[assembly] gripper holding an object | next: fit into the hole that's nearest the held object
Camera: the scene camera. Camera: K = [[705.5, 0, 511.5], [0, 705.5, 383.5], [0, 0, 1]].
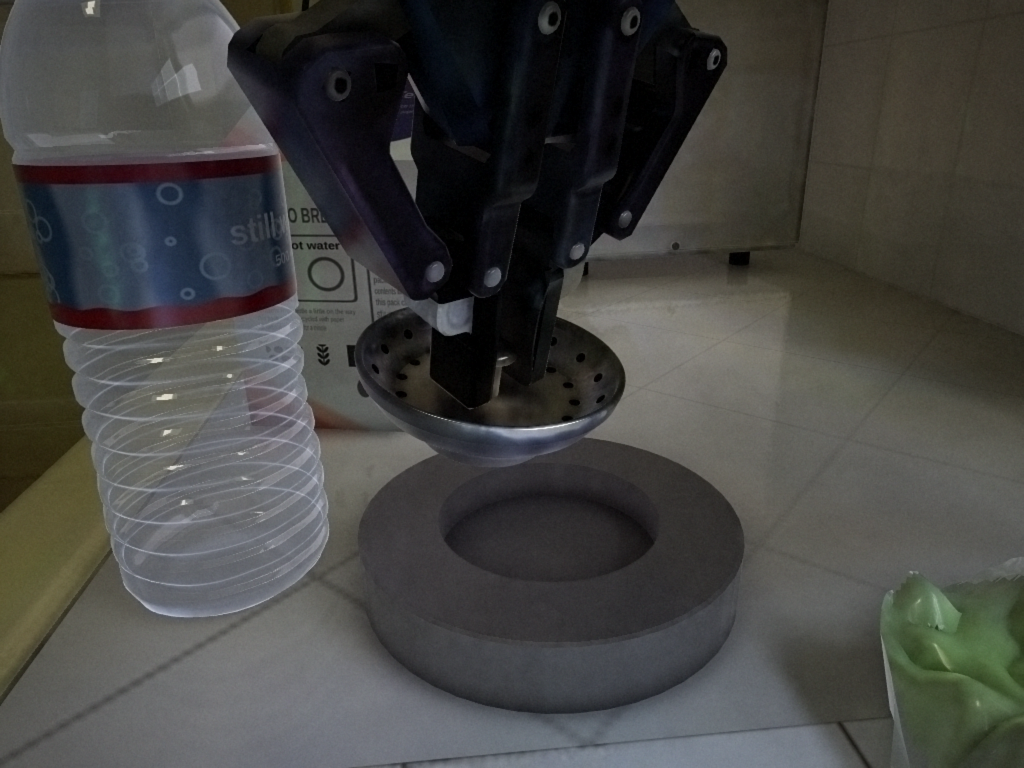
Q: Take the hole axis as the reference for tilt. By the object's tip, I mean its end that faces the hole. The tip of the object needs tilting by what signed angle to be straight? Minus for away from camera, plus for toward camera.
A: +8°
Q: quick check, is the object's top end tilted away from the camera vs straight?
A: no
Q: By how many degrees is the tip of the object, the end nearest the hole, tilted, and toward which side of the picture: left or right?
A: 8° to the left
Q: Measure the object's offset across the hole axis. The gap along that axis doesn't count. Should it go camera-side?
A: No.
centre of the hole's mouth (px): (548, 513)
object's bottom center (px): (483, 429)
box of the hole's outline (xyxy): [438, 462, 659, 581]
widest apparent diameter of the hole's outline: 222 px
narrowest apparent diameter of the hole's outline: 119 px
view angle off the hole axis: 59 deg
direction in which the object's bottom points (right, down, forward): [-0.12, 0.86, 0.49]
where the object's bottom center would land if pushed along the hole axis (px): (486, 519)
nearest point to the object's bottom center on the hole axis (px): (548, 424)
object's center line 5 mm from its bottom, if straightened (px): (482, 414)
